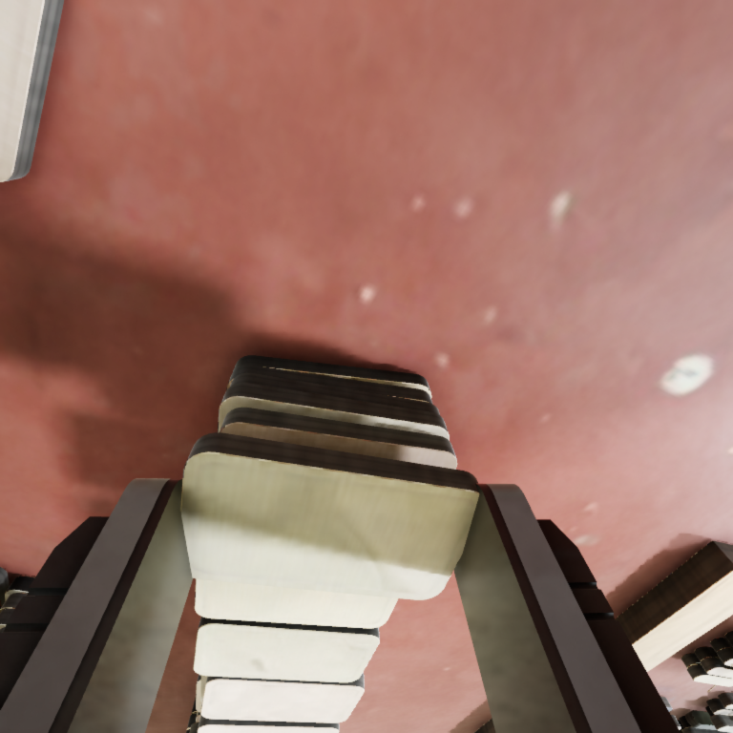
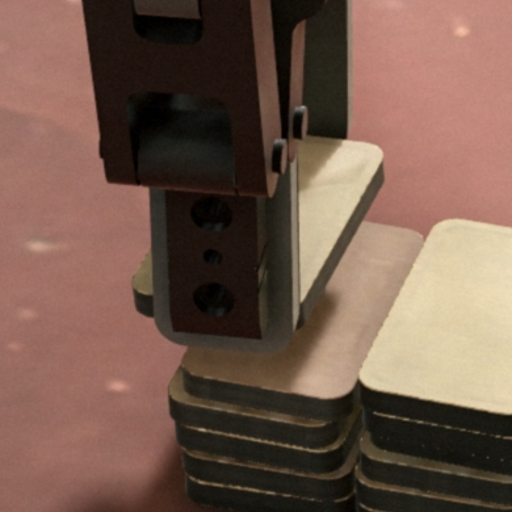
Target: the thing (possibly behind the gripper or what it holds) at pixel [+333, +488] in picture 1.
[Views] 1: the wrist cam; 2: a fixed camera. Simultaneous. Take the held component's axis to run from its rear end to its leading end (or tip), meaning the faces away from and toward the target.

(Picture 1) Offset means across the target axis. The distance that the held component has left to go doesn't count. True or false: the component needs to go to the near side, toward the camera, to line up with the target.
False

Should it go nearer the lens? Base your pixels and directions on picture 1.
No

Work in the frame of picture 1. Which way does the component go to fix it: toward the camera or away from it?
Away from the camera, 7 mm.

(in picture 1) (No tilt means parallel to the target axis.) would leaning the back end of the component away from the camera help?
yes

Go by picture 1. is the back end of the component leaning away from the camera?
no

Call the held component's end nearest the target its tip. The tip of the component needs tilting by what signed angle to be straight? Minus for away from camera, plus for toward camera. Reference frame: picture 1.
+4°
